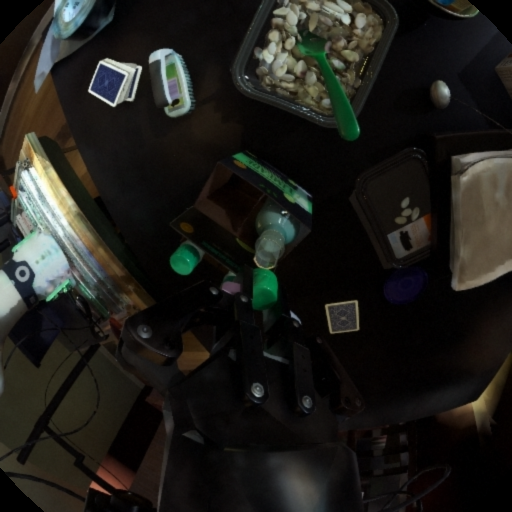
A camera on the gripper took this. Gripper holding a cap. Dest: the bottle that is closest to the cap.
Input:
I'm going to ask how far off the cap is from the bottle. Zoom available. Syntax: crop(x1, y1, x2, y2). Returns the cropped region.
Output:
crop(200, 220, 300, 320)
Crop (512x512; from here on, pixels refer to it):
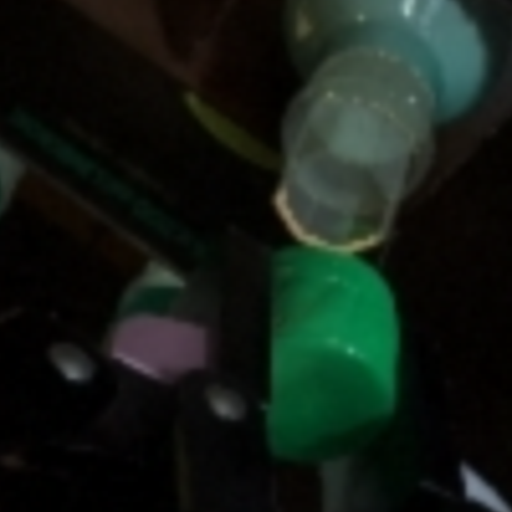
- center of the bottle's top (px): (335,202)
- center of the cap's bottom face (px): (312,311)
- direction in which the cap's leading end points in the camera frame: [0.07, -0.57, 0.82]
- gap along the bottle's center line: 21.3 mm
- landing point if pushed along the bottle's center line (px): (338,230)
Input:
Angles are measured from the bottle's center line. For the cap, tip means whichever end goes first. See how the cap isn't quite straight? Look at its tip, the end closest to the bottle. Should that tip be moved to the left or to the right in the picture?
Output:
Right
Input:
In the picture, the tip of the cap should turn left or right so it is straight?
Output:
right
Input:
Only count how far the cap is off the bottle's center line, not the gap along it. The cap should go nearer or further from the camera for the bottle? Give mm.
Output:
Nearer, 5.1 mm.
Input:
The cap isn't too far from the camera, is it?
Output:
Yes, it is.
